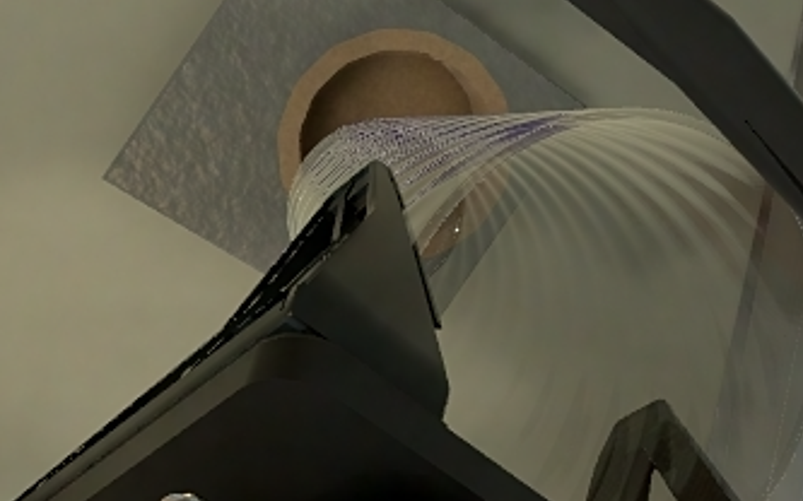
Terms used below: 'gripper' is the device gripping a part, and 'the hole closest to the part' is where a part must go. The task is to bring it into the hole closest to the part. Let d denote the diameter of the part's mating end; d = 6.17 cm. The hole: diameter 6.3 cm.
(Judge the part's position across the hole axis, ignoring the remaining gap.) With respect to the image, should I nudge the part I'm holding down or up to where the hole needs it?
up

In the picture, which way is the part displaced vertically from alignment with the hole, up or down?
Down

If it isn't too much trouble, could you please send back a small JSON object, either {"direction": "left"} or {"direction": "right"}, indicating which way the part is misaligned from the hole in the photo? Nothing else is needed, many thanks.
{"direction": "left"}

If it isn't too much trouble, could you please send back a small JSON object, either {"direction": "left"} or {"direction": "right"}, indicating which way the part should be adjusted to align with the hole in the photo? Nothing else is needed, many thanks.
{"direction": "right"}

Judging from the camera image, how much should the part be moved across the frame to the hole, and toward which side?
7.9 mm toward the right

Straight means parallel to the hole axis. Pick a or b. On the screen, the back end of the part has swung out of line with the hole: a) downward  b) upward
b

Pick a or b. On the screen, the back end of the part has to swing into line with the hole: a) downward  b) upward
a

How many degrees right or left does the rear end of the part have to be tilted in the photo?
8° left.

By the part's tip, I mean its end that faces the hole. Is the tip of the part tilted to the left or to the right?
The tip is tilted to the left.
